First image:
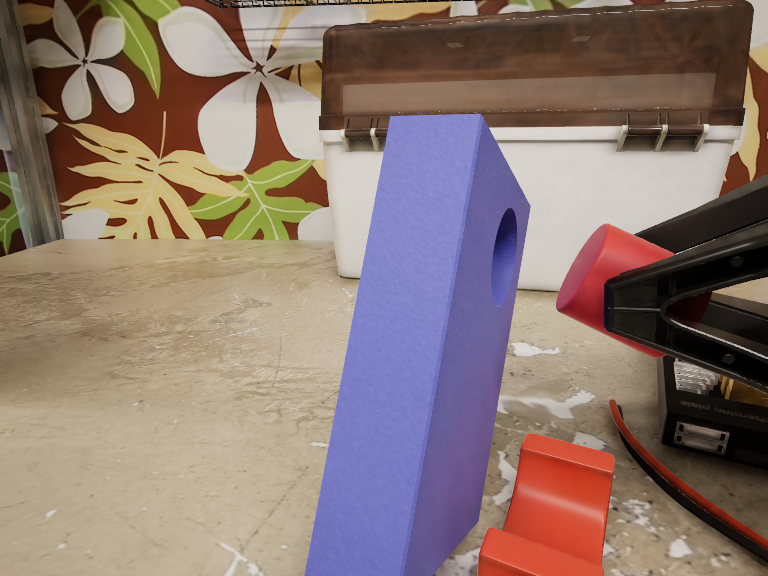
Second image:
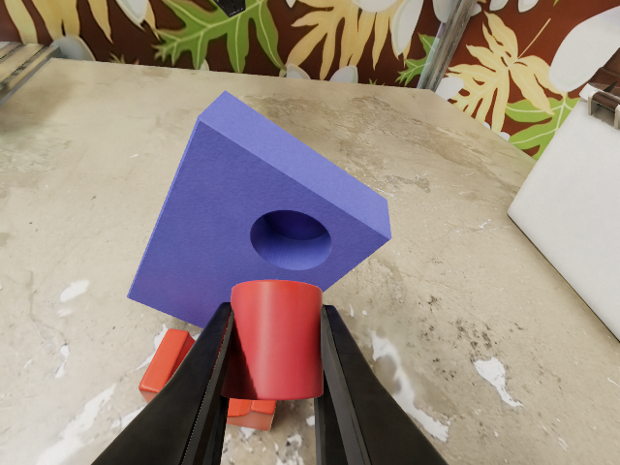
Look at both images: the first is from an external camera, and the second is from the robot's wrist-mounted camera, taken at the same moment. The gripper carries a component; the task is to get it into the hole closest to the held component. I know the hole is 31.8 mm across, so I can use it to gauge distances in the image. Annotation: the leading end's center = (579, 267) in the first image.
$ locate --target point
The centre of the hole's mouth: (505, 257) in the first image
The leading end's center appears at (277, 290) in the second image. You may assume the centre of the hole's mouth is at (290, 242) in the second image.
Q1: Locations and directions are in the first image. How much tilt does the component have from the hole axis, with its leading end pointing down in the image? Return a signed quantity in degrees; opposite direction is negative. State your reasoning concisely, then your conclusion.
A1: Leading end at (579, 267)
30 mm back along its center line: (677, 313)
If it were straight, that would be at (698, 279)
The difference has a component of 36.7 px down in the image
At about 3.58 px/mm, that's 36.7 / 3.58 = 10.3 mm
Its tail end leans asin(10.3 / 30) = 20° that way, so its leading end points up in the image
So: -20

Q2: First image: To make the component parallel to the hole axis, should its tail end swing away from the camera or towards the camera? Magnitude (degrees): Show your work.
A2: If it were straight, the component would be seen about 85° from end-on
It's seen about 101° from end-on
Its tail end leans 101 - 85 = 16° away from the camera, so its leading end points towards the camera
So: 16° towards

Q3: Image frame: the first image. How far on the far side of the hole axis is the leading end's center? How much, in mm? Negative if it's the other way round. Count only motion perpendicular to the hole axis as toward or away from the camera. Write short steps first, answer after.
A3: The first image: leading end at (579, 267), hole at (505, 257)
The second image: leading end at (277, 290), hole at (290, 242)
Let g be the gap along the axis, d the offset away from the first image's camera, and s the offset downward in the first image
s ≈ 0.3 mm
In the first image it looks 21.8 mm out along the axis: 0.98 g + 0.22 d = 21.8
In the second image it looks -0.4 mm across the axis (right is positive): 0.98 d - 0.2 s = -0.4
Solving: g = 22.3 mm, d = -0.3 mm
So: -0.3

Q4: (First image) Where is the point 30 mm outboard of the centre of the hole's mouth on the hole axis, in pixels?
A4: (607, 268)

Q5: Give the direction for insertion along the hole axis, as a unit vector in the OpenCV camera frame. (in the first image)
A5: [-0.89, -0.13, 0.44]

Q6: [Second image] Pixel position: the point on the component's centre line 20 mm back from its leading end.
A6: (274, 355)

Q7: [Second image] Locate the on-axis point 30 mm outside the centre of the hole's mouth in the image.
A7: (274, 309)

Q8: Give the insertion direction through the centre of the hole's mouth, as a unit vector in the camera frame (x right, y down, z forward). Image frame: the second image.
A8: [0.12, -0.67, 0.74]

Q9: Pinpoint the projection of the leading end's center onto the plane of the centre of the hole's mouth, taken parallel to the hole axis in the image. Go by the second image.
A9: (289, 243)

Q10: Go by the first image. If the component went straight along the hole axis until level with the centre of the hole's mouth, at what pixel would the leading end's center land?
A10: (504, 258)
